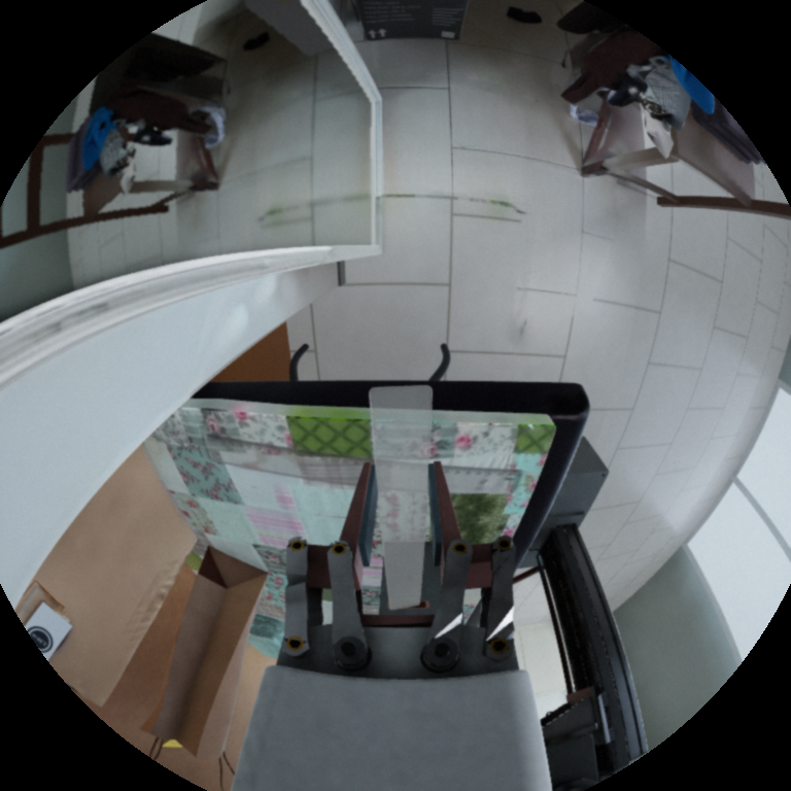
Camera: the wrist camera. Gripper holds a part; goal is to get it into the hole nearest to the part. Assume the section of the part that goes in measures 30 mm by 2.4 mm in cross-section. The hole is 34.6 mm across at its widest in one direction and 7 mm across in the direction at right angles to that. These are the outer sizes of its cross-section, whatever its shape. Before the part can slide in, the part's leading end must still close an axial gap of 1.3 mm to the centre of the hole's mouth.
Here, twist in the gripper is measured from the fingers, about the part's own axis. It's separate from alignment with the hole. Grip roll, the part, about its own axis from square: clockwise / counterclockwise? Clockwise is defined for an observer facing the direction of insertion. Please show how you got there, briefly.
Across its leading end, its midline runs from [390, 609] to [419, 604]
Square in the fingers, that would run from [390, 606] to [419, 607]
So it's rolled about 12° counterclockwise
Final answer: Counterclockwise
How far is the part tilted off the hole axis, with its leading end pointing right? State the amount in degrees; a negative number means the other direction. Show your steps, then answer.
Leading end at [404, 607]
50 mm back along its center line: [404, 582]
If it were straight, that would be at [403, 586]
The difference has a component of 1.3 px right
At about 1.18 px/mm, that's 1.3 / 1.18 = 1.1 mm
Its tail end leans asin(1.1 / 50) = 1° that way, so its leading end points left
Final answer: -1
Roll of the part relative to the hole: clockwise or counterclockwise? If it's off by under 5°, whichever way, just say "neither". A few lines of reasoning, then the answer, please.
Across its leading end, its midline runs from [390, 609] to [419, 604]
Matched to the hole, that would run from [390, 606] to [419, 607]
So it's rolled about 13° counterclockwise
Final answer: Counterclockwise
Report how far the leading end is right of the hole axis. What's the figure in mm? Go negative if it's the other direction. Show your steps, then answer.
Leading end at [404, 607], hole at [408, 604]
Gap along the axis ≈ 1.3 mm
Pushed straight in, it lands at [404, 607]
Its miss has a component of 3.7 px left
Scale that way ≈ 1.03 px/mm
Offset = 3.7 / 1.03 = 3.6 mm
Final answer: -3.6
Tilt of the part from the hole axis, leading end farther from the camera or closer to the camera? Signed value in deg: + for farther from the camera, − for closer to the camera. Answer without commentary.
-5
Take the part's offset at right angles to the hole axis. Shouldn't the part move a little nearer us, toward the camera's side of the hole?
No
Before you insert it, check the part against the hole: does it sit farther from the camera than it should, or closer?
Closer
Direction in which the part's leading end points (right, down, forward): [0.03, 0.92, 0.40]
